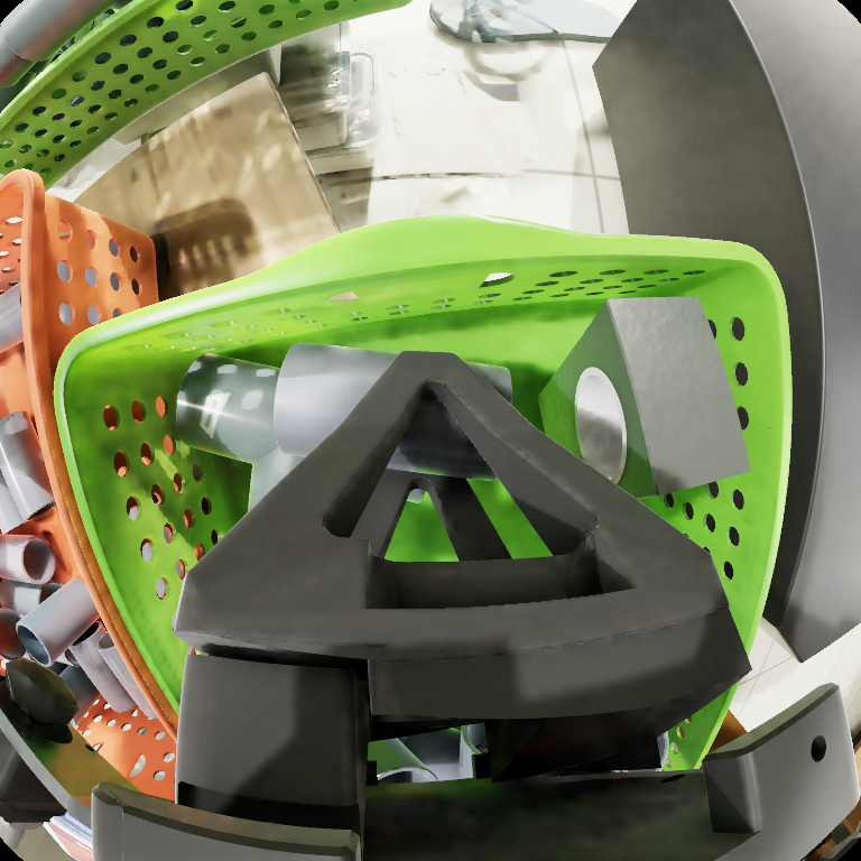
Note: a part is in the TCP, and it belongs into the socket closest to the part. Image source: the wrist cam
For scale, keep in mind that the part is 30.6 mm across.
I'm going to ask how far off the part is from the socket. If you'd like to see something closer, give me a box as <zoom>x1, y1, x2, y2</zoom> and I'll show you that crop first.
<zoom>190, 160, 720, 690</zoom>
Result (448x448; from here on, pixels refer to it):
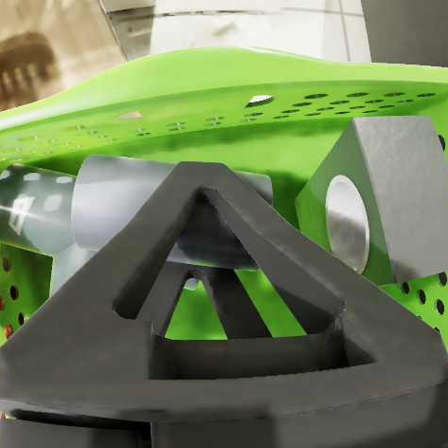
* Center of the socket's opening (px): (344, 226)
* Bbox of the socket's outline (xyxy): [327, 182, 365, 271]
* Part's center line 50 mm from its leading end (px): (105, 203)
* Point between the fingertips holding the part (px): (196, 205)
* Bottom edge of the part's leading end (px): (254, 271)
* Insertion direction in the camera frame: [0.99, -0.14, 0.01]
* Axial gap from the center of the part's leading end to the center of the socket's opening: 30.9 mm
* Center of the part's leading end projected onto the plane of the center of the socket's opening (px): (348, 210)
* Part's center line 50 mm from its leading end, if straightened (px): (106, 245)

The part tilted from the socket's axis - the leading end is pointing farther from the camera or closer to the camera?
Farther

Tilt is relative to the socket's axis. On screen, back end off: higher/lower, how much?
Higher, 15°

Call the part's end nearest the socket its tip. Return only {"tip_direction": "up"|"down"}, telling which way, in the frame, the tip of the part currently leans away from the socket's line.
{"tip_direction": "down"}

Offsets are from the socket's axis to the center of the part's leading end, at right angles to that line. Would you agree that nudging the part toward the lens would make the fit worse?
Yes
